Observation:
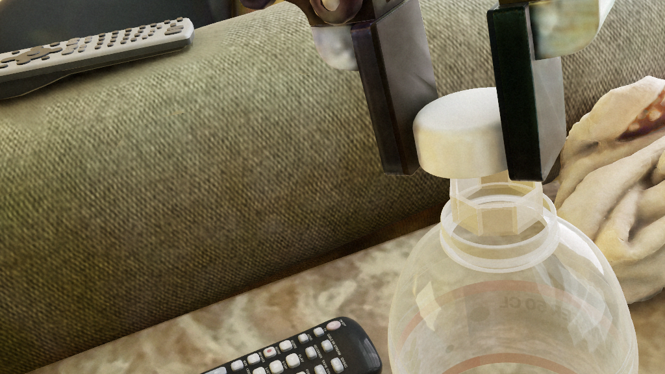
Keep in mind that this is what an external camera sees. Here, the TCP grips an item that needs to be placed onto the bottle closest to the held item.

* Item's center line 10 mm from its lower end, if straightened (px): (472,112)
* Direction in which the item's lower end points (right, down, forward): [0.26, 0.86, 0.44]
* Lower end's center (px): (475,150)
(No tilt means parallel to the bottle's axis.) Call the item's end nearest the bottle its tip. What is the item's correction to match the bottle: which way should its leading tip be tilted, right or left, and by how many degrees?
Left, 4 degrees
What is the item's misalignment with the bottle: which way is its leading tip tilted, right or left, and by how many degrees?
Right, 4 degrees
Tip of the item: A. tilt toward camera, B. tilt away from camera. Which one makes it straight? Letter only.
B
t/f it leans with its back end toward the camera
false
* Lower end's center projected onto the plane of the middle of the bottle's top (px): (477,169)
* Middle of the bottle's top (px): (494,181)
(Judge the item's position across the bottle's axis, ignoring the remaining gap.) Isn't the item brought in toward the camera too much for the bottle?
No
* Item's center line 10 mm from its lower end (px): (469,111)
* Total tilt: 6°
